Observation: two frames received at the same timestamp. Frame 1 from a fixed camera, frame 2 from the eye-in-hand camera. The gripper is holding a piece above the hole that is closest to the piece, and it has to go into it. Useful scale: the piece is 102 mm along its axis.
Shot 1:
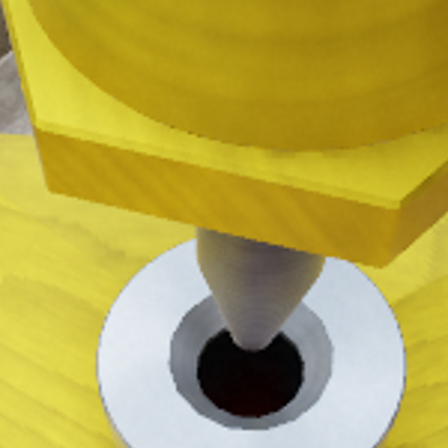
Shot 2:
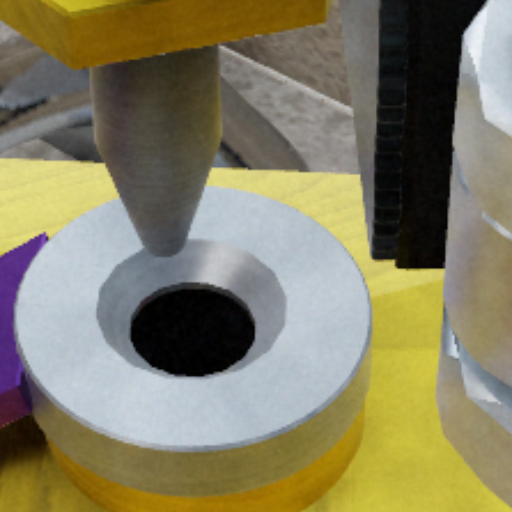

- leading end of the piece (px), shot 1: (252, 332)
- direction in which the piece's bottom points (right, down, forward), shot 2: [0.08, 0.81, 0.57]
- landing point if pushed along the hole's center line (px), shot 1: (250, 373)
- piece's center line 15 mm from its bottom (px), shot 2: (156, 104)
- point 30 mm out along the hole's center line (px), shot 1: (263, 132)
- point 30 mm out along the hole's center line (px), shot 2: (175, 26)
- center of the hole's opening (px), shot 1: (250, 356)

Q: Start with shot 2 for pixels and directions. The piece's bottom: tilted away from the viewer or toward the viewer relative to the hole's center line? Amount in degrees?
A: 1° away
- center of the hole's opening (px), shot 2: (190, 306)
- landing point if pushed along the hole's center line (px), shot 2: (167, 306)
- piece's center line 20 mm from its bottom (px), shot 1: (267, 179)

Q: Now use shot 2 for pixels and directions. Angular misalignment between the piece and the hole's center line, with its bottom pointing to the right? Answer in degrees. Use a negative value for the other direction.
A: 0

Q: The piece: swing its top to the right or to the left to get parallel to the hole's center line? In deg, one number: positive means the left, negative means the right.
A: 0

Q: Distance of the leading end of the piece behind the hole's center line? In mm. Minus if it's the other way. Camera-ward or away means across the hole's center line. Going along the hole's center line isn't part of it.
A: +0.2
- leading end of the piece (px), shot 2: (163, 241)
